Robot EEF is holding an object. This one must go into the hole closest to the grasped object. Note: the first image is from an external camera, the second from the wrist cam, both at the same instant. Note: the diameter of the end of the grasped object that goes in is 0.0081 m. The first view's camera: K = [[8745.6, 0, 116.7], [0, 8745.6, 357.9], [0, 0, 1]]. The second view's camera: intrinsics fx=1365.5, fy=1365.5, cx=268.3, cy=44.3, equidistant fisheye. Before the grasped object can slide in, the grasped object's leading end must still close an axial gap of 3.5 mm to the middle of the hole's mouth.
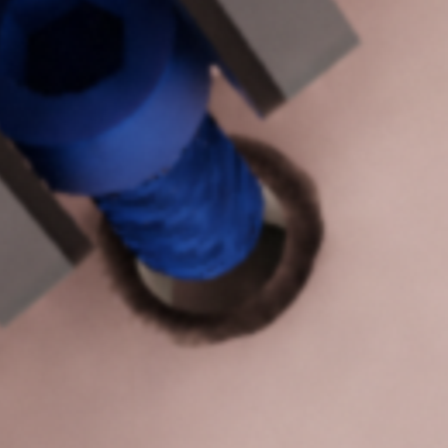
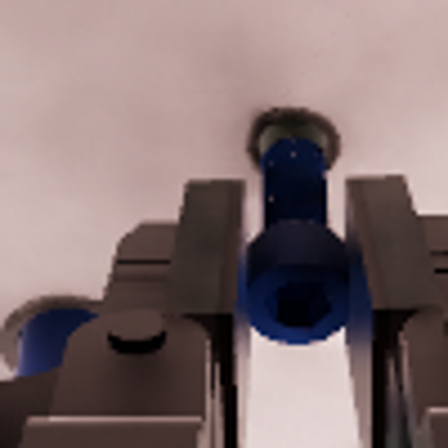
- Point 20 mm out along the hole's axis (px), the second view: (298, 247)
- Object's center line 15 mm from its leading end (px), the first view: (124, 121)
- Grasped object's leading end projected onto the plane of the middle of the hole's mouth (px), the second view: (292, 144)
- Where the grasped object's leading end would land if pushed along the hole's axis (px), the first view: (207, 234)
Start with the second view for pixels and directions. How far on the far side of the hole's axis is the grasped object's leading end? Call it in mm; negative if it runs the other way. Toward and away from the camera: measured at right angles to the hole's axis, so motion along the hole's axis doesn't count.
0
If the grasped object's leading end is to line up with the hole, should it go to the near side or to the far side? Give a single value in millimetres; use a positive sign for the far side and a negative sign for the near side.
0
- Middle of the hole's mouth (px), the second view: (292, 146)
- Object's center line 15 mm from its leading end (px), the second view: (295, 233)
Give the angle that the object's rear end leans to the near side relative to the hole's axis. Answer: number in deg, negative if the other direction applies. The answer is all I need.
2
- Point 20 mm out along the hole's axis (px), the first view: (130, 121)
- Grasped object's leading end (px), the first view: (194, 214)
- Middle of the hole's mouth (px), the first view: (209, 238)
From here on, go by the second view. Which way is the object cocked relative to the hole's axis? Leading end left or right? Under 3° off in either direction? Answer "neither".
neither
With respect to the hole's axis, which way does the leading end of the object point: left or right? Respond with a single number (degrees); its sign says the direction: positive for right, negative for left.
1
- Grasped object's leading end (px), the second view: (293, 160)
